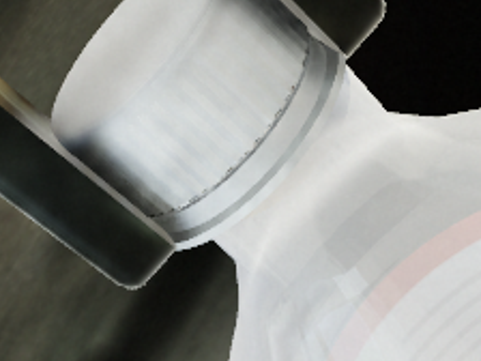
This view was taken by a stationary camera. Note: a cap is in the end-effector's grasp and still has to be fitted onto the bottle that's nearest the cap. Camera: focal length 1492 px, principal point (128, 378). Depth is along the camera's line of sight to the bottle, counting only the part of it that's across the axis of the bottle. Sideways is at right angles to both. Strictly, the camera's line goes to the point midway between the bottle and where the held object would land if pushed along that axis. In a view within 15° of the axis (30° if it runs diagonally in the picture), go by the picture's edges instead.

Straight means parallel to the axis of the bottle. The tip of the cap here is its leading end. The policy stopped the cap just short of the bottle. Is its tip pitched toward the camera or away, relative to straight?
Its tip is pitched toward the camera.
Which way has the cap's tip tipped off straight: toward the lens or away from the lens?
Toward the lens, by 14°.
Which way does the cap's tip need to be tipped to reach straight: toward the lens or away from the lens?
Away from the lens, by 14°.
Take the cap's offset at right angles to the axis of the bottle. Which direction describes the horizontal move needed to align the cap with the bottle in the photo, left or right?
Right
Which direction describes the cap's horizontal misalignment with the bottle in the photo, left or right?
Left
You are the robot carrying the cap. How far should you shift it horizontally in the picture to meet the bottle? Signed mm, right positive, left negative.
+2 mm
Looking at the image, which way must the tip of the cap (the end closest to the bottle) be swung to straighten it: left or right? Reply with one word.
left
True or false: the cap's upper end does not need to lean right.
false
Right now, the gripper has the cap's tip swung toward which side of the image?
Right
